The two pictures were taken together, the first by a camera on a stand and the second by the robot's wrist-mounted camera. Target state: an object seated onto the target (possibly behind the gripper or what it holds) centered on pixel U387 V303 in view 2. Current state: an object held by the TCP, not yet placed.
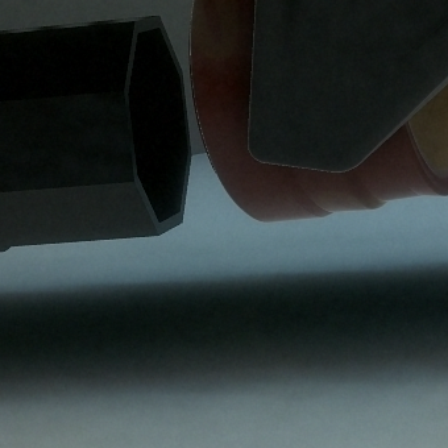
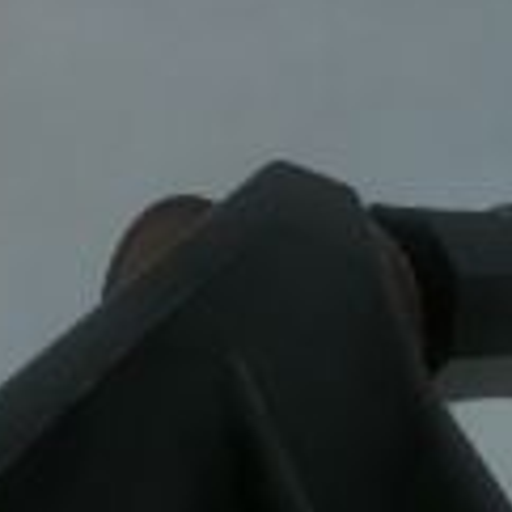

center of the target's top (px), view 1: [159, 124]
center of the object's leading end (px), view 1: [235, 90]
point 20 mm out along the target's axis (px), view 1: [324, 110]
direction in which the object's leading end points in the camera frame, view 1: [-0.93, 0.11, 0.36]
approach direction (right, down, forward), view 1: [-0.97, 0.06, 0.25]
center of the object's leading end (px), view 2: [333, 332]
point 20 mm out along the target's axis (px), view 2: [259, 305]
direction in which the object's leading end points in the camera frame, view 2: [0.74, -0.01, 0.67]
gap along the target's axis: 9.1 mm
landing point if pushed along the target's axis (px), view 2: [389, 330]
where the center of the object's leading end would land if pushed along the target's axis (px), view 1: [161, 97]
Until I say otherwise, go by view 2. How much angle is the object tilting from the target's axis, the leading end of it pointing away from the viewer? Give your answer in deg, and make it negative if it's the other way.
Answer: 7
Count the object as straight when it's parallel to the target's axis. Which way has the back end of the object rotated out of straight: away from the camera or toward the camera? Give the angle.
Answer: Toward the camera, 7°
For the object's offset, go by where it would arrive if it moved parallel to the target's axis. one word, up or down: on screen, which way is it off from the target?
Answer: down
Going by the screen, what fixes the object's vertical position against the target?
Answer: Bring it higher
